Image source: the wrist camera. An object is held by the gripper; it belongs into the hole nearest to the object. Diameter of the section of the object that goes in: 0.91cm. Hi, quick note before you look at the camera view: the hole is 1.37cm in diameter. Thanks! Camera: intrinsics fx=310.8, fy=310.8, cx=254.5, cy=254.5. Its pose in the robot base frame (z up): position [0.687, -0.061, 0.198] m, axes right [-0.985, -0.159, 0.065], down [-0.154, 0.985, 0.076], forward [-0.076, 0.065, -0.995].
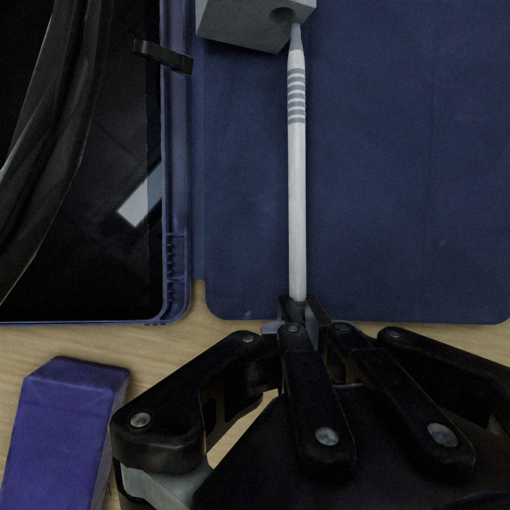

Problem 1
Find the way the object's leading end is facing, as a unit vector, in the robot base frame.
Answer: [0.17, -0.98, -0.03]
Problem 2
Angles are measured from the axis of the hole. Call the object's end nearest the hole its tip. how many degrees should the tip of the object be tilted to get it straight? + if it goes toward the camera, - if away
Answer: +2°
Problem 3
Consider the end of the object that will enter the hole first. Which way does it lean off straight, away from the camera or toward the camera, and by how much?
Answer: Away from the camera, 2°
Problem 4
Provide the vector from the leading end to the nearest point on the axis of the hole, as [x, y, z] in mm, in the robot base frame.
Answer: [7.2, 1.2, 1.8]
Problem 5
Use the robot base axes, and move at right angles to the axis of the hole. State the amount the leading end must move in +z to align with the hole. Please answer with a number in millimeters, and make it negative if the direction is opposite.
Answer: 1.8
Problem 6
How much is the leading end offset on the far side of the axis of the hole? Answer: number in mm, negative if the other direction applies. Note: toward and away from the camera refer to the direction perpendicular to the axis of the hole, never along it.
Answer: 3.0
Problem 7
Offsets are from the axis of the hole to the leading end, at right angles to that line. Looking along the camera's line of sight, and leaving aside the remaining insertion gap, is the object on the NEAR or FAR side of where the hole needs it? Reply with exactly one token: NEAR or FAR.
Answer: FAR
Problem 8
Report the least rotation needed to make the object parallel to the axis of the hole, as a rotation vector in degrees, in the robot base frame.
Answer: [-2, 0, 0]
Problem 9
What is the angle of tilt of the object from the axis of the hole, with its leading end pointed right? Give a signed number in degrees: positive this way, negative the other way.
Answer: -1
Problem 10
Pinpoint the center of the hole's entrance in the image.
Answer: x=282, y=17
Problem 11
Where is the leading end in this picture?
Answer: x=295, y=24
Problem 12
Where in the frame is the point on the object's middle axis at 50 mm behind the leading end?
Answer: x=296, y=124
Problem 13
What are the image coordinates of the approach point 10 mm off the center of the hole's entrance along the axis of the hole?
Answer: x=282, y=38
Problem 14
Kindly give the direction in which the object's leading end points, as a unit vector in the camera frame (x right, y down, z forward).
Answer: [-0.02, -1.00, -0.04]
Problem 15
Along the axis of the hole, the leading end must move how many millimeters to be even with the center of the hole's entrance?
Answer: 2.0 mm
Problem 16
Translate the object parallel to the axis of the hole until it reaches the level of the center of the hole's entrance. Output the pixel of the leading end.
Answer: x=295, y=19
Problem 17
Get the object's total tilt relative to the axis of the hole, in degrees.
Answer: 2°
